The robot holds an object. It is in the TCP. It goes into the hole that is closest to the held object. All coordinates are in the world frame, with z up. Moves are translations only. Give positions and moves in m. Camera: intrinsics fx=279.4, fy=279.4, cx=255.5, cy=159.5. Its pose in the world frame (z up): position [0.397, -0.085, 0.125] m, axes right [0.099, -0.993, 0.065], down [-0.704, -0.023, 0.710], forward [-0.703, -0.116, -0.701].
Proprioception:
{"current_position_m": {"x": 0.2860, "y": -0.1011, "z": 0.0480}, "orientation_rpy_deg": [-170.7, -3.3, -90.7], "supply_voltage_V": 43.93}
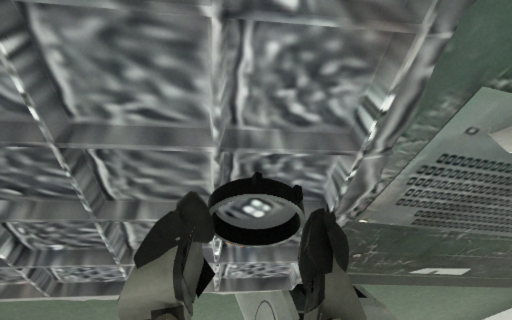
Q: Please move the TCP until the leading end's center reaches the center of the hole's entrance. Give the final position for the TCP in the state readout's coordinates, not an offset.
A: {"x": 0.2831, "y": -0.1160, "z": 0.0372}
